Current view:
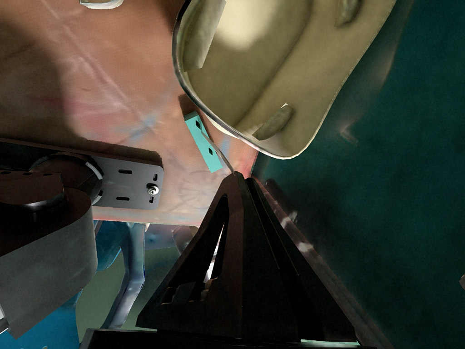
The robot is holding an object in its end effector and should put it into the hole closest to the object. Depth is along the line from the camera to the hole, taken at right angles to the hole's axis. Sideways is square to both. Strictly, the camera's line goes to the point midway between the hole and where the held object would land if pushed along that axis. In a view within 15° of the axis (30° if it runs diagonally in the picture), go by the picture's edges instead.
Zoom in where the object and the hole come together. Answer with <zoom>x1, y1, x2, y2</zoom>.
<zoom>160, 70, 260, 170</zoom>
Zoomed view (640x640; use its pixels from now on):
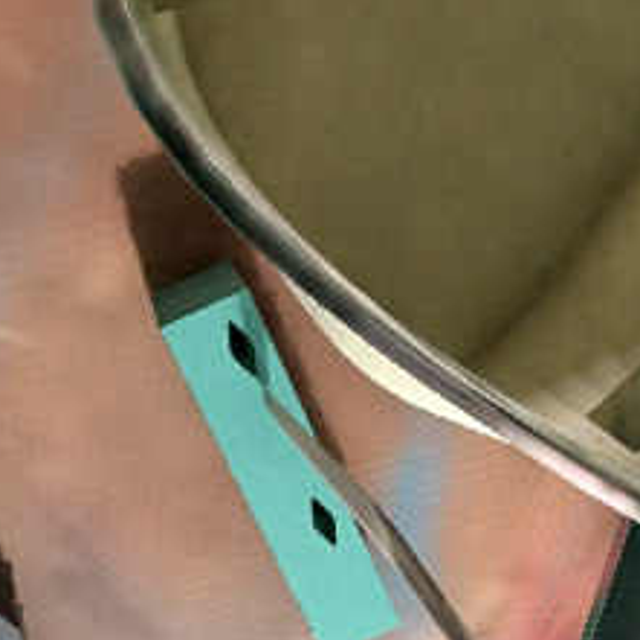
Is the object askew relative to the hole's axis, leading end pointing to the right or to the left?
left
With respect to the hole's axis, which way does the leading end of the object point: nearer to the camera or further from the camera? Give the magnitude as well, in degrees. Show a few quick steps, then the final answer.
If it were straight, the object would be seen about 16° from end-on
It's seen about 13° from end-on
Its back end leans 16 - 13 = 3° nearer to the camera, so its leading end points further from the camera
Answer: further, 3°
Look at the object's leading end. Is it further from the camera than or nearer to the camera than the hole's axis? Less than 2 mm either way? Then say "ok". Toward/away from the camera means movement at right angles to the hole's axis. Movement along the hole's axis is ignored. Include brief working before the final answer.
Leading end at [269, 402], hole at [242, 349]
Gap along the axis ≈ 4.1 mm
Pushed straight in, it lands at [266, 396]
Its miss has a component of 52.6 px further from the camera
Scale that way ≈ 5.41 px/mm
Offset = 52.6 / 5.41 = 9.7 mm
Answer: further
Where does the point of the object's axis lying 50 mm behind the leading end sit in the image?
[317, 464]
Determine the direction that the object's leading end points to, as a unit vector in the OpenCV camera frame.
[-0.28, -0.37, 0.89]
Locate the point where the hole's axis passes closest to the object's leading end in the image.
[245, 355]
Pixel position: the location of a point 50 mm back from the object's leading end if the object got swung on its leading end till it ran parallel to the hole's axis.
[315, 487]
